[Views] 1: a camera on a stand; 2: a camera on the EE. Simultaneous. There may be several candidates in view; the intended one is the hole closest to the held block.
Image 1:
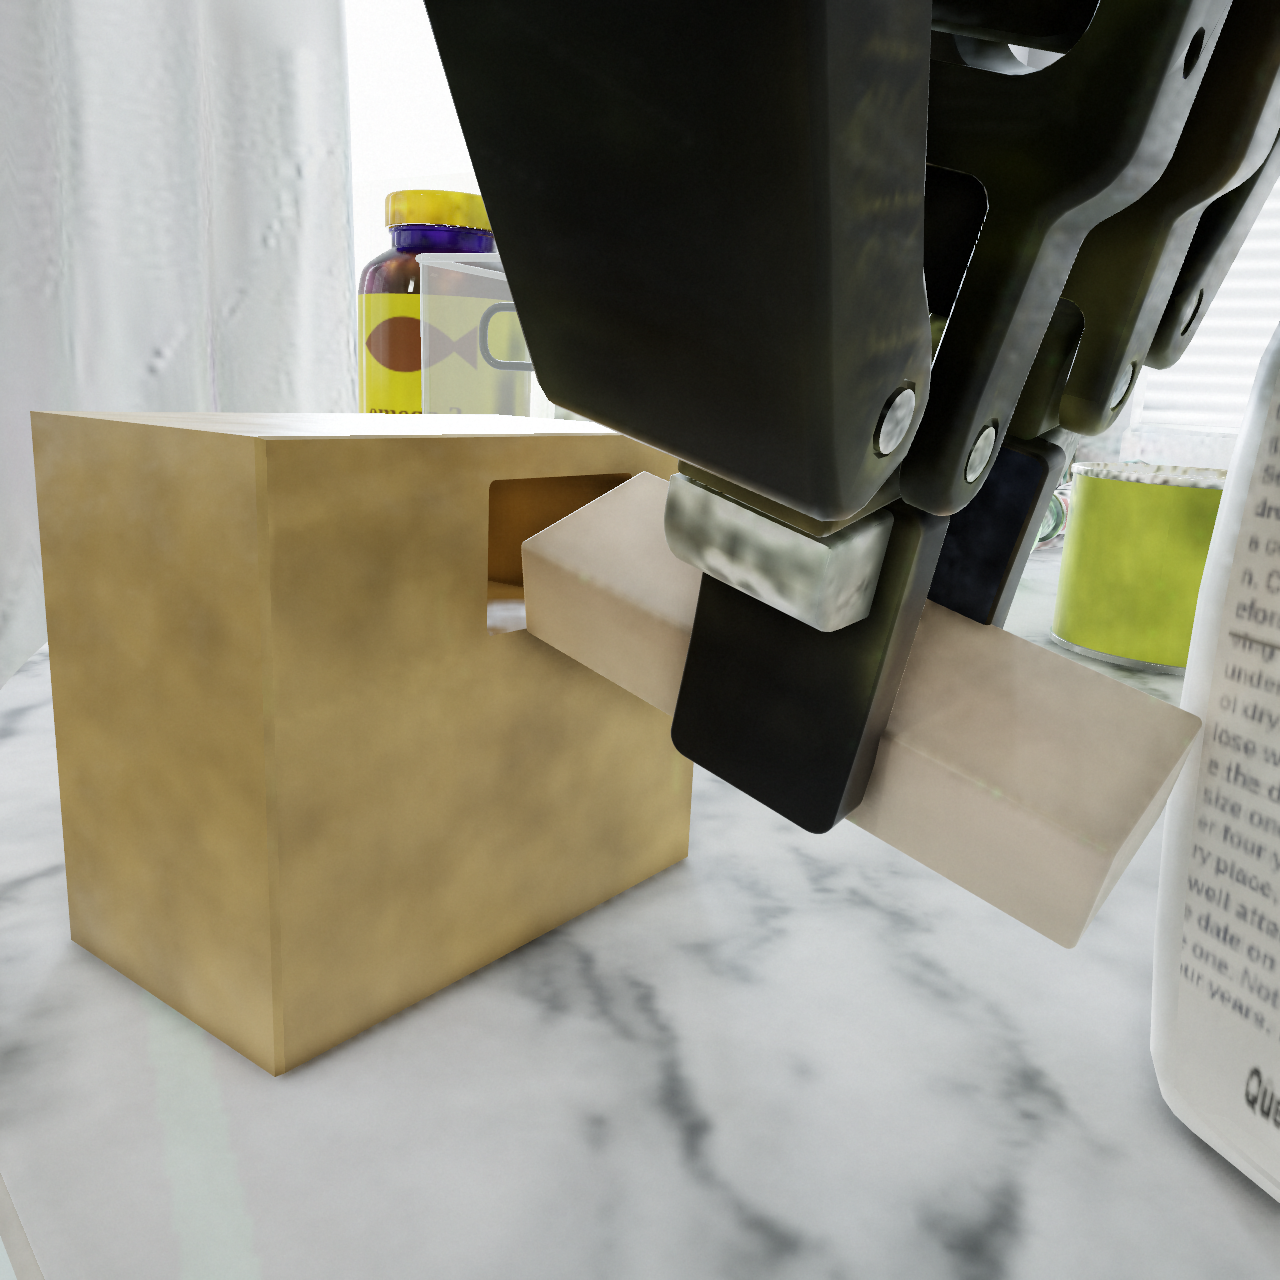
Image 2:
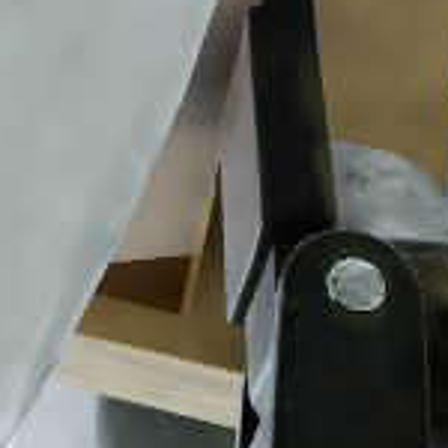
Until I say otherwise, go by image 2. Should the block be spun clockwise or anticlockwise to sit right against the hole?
clockwise
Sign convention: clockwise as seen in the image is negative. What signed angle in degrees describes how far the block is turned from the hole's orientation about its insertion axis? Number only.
21
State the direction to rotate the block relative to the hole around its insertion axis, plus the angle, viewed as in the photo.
clockwise, 21°
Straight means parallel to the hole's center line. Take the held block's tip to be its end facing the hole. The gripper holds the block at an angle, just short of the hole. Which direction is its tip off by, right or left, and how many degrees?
Left, 2 degrees
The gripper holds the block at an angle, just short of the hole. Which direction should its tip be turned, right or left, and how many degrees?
Right, 2 degrees
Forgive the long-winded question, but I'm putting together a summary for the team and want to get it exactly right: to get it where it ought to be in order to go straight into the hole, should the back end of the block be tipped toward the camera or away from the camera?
Toward
